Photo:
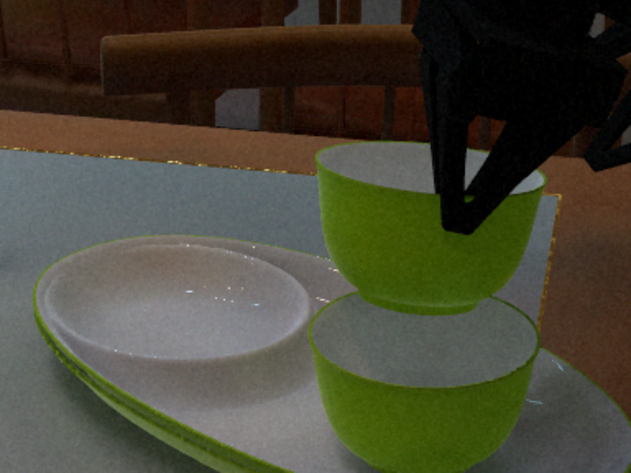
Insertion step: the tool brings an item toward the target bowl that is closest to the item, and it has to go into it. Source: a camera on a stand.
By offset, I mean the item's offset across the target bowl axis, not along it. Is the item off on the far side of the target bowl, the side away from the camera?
Yes
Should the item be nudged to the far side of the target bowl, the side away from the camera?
No
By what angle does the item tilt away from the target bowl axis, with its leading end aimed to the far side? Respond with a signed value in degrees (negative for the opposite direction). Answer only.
-9
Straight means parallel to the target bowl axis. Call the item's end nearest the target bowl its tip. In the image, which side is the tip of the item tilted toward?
Left
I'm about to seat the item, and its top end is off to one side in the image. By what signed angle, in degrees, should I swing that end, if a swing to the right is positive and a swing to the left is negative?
-3°
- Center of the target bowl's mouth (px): [424, 333]
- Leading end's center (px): [418, 297]
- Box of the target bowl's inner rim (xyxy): [311, 285, 536, 386]
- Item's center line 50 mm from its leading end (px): [428, 199]
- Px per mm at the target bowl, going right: 2.1
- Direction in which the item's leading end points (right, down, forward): [-0.10, 0.92, 0.37]
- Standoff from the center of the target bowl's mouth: 5 mm
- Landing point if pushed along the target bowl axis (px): [418, 306]
